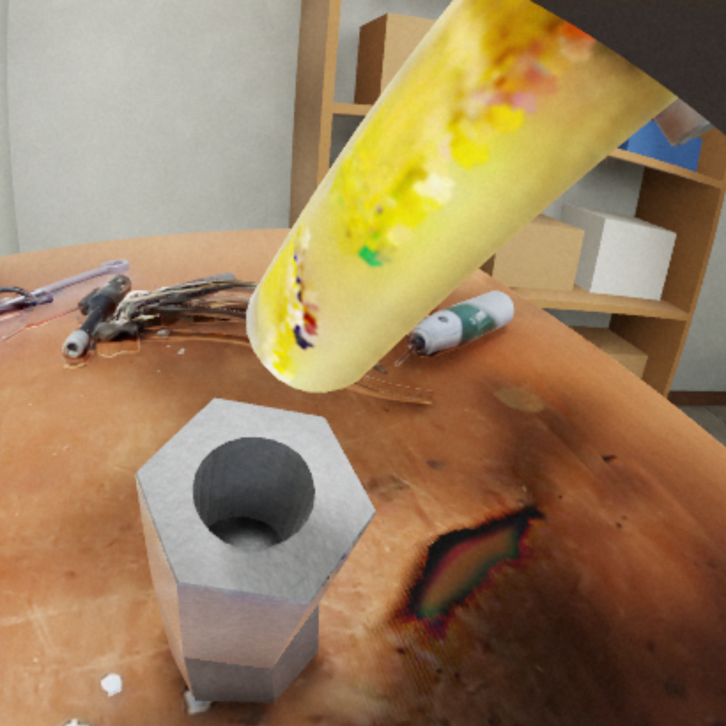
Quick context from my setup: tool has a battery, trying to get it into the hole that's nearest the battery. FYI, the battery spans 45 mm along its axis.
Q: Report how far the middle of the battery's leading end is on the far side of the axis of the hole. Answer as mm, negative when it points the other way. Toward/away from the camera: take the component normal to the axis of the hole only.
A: -0.4
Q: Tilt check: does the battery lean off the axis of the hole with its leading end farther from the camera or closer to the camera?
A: Farther
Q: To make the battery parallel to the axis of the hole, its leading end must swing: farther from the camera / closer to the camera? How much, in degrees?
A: Closer, 7°
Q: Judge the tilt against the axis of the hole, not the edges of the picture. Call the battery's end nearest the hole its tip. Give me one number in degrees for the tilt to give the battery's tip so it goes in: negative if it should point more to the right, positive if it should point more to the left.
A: -14°
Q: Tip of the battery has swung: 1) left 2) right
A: 1
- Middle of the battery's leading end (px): (313, 334)
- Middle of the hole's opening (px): (257, 491)
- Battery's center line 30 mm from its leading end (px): (511, 106)
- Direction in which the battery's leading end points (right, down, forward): [-0.48, 0.27, 0.83]
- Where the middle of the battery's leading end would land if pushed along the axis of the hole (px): (267, 496)
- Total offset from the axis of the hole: 1.7 mm
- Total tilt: 16°
